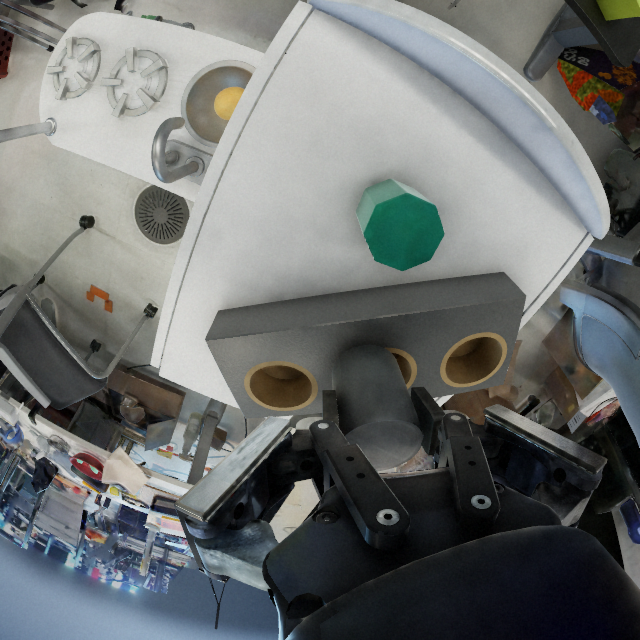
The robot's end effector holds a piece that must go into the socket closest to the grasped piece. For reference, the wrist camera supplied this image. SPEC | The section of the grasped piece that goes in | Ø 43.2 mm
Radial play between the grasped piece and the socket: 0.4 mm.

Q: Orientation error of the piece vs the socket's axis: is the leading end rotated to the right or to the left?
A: Left

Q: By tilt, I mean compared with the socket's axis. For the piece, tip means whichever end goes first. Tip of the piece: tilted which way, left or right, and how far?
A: 3° to the left

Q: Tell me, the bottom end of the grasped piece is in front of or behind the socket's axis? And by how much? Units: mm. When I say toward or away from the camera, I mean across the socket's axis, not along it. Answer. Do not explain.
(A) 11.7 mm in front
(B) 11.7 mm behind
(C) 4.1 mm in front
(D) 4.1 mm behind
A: A

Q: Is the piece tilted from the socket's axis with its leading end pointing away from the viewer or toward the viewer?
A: Away

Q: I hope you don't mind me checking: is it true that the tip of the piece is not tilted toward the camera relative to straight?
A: Yes

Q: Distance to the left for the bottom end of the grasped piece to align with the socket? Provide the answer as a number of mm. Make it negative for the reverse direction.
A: -8.9

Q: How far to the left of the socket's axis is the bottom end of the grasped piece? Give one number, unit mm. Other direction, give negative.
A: 8.9
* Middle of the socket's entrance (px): (379, 376)
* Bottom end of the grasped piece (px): (365, 371)
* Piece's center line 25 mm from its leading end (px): (370, 398)
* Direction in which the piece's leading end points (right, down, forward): [-0.01, -0.48, 0.88]
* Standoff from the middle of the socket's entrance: 4.6 mm
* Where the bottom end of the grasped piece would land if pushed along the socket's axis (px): (364, 366)
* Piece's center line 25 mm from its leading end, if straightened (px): (369, 401)
